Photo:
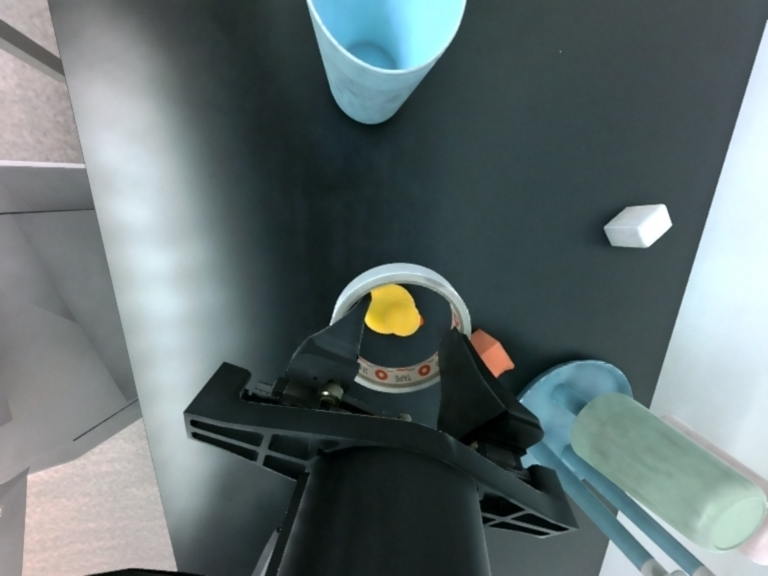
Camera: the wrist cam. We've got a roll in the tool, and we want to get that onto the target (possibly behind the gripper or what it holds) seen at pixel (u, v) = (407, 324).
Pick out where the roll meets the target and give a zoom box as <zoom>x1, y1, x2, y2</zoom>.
<zoom>290, 190, 480, 380</zoom>
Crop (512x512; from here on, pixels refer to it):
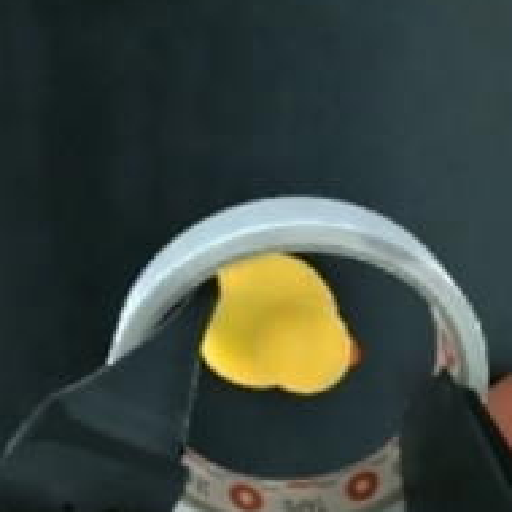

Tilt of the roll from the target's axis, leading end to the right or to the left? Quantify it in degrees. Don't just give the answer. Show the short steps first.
Leading end at (291, 362)
10 mm back along its center line: (295, 385)
If it were straight, that would be at (301, 377)
The difference has a component of 5.3 px to the left
At about 4.0 px/mm, that's 5.3 / 4.0 = 1.3 mm
Its tail end leans asin(1.3 / 10) = 7° that way, so its leading end points to the right
Answer: Right, 7°

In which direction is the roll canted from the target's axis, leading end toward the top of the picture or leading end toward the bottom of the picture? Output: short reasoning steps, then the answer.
Leading end at (291, 362)
10 mm back along its center line: (295, 385)
If it were straight, that would be at (301, 377)
The difference has a component of 7.3 px toward the bottom of the picture
At about 3.84 px/mm, that's 7.3 / 3.84 = 1.9 mm
Its tail end leans asin(1.9 / 10) = 11° that way, so its leading end points toward the top of the picture
Answer: Up

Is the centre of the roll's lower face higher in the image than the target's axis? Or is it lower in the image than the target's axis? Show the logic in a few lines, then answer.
Leading end at (291, 362), target at (316, 361)
Gap along the axis ≈ 17.2 mm
Pushed straight on, it lands at (277, 340)
Its miss has a component of 23.1 px toward the top of the picture
Scale that way ≈ 3.3 px/mm
Offset = 23.1 / 3.3 = 7.0 mm
Answer: Higher
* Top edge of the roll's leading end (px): (297, 196)
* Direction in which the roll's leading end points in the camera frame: [-0.04, -0.40, 0.92]
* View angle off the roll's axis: 33°
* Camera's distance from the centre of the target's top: 18.8 cm
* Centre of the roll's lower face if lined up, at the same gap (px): (334, 384)
